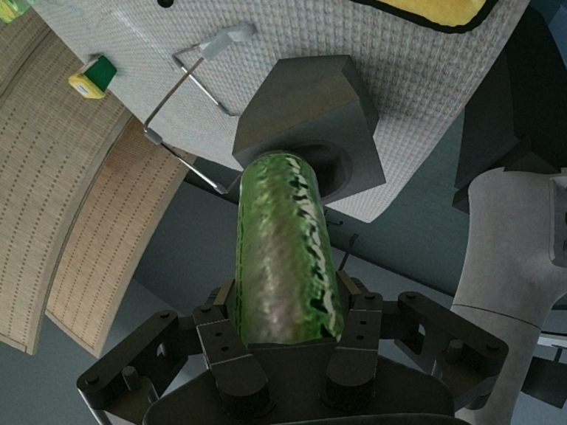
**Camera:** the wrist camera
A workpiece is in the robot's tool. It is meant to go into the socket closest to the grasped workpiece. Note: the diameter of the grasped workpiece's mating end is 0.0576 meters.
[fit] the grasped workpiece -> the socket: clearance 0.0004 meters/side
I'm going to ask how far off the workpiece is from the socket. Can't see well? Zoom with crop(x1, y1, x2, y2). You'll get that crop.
crop(110, 70, 390, 350)
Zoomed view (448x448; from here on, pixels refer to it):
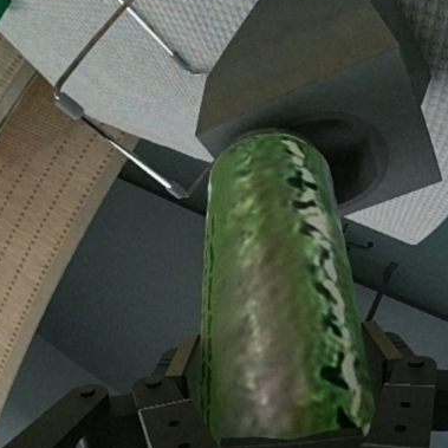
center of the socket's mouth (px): [322, 167]
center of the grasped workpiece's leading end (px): [268, 170]
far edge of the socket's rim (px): [324, 207]
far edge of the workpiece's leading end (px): [274, 206]
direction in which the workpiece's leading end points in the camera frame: [-0.06, -0.77, 0.64]
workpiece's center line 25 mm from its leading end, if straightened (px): [270, 208]
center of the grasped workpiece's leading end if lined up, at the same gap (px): [323, 172]
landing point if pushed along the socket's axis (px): [268, 165]
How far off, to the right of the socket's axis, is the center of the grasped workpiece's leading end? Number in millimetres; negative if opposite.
-26.4
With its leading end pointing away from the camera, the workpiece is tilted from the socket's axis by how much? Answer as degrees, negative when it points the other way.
-1
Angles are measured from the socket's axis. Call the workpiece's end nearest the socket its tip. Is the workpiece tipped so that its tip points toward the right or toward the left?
Its tip points toward the left.
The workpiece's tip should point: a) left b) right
b
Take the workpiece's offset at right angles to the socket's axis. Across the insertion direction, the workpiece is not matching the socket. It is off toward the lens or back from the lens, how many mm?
Toward the lens, 4.6 mm.
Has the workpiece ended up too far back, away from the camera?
No
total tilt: 2 degrees
